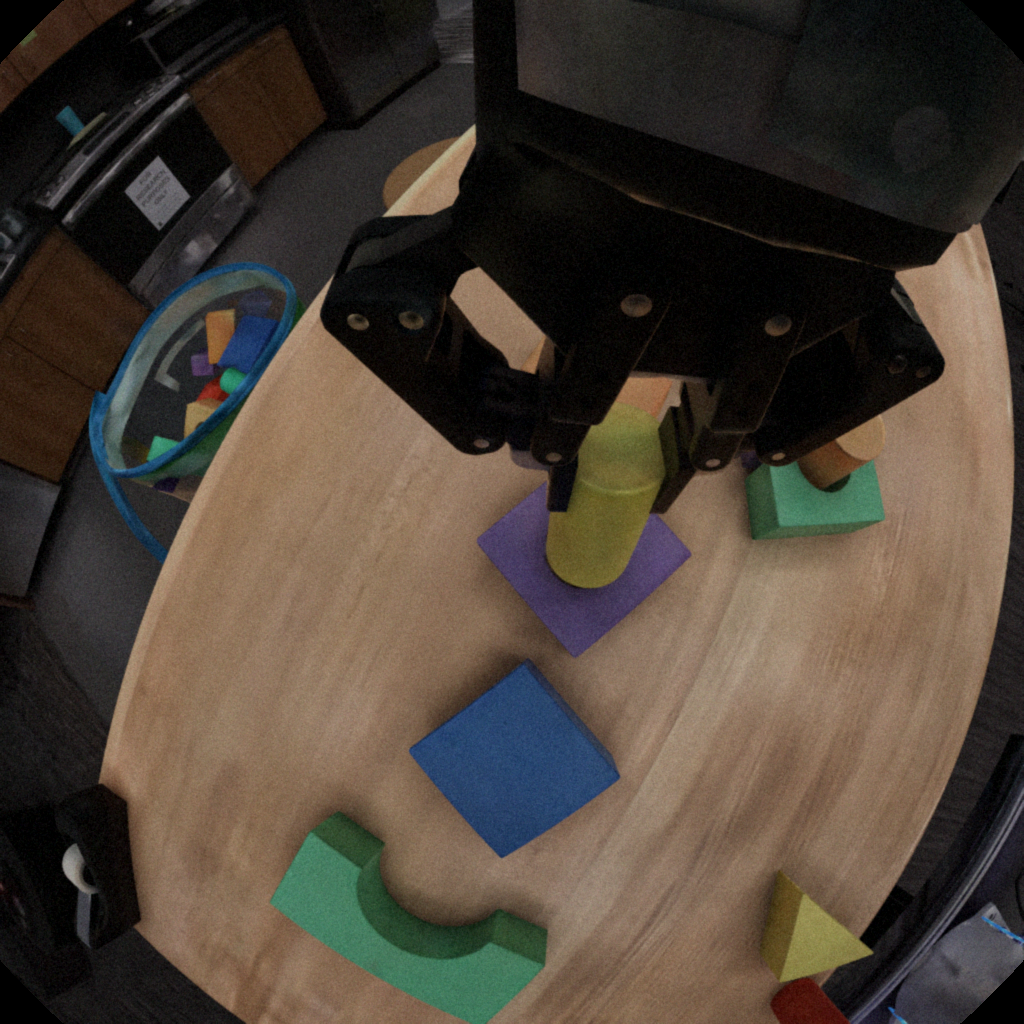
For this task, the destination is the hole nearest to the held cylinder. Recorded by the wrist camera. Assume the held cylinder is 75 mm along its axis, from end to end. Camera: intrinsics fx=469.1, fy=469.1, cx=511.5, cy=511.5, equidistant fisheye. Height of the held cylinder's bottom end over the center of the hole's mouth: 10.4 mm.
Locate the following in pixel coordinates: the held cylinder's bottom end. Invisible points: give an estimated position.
(587, 549)

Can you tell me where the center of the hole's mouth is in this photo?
(584, 547)

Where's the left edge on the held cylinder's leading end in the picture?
(545, 549)

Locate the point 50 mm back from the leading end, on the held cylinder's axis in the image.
(605, 487)

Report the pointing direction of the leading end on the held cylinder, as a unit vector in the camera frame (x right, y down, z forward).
[0.01, 0.52, 0.85]

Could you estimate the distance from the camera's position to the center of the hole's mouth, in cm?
22.5 cm

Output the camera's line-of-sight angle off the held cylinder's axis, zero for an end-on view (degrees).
28.0 deg

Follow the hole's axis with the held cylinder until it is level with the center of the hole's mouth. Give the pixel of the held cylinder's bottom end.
(586, 553)

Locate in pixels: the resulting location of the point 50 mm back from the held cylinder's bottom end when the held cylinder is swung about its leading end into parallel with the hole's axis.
(595, 527)

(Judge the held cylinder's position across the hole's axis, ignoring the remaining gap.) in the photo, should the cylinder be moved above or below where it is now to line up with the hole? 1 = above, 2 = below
1

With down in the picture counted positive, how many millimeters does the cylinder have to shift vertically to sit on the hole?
-2.7 mm

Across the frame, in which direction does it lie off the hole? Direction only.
right

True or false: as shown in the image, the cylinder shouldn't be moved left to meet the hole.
False

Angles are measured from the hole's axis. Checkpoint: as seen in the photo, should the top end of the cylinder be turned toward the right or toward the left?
left

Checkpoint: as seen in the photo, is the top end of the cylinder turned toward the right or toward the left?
right

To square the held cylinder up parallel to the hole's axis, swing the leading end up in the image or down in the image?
Up

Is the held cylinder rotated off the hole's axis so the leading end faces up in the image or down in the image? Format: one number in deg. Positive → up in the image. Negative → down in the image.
-17.8
